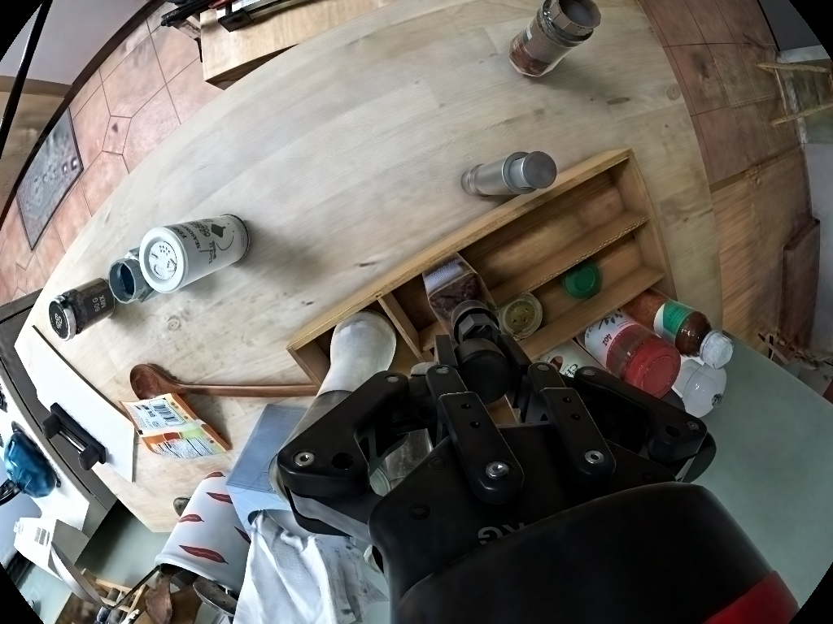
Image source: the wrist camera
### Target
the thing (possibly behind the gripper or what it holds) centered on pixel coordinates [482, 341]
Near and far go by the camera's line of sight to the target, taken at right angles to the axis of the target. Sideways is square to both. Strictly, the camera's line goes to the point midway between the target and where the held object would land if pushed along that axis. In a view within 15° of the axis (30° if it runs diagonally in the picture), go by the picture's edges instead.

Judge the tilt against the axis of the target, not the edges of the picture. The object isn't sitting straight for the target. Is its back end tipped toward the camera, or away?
Toward

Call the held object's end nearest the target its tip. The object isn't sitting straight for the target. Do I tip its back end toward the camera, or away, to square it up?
Away

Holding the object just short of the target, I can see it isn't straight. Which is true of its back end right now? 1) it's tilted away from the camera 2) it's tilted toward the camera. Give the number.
2

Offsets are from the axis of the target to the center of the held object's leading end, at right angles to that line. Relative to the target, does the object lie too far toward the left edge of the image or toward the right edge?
It lies too far toward the left edge.

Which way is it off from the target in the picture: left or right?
Left

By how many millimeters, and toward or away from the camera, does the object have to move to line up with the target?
1.1 mm toward the camera.

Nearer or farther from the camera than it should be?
farther

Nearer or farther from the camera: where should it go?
nearer
